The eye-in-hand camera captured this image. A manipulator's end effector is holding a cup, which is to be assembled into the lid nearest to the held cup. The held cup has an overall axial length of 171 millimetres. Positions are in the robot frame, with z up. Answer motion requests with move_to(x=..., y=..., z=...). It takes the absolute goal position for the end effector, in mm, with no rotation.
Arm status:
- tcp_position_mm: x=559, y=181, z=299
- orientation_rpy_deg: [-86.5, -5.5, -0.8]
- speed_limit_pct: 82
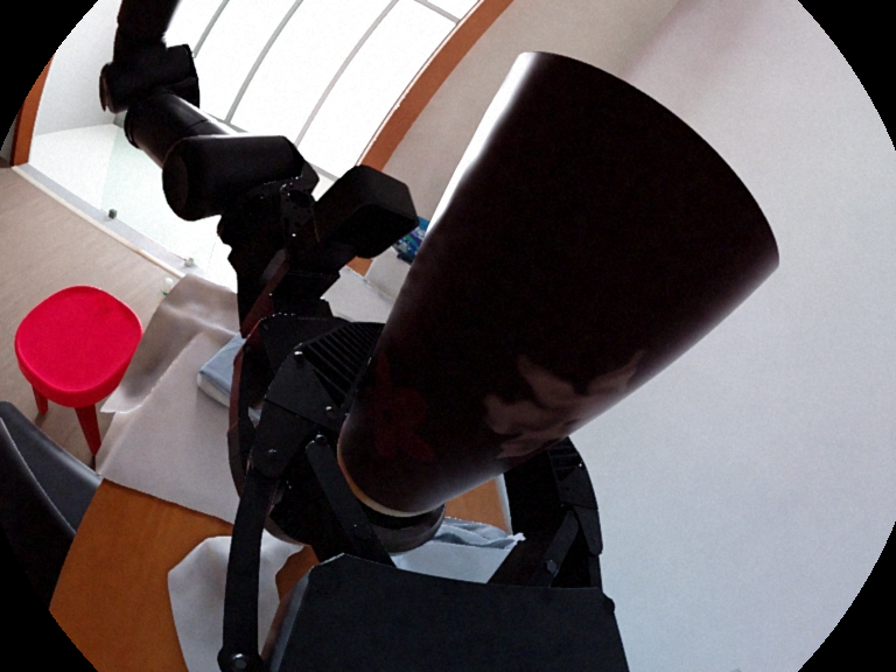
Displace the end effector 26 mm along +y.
move_to(x=559, y=207, z=299)
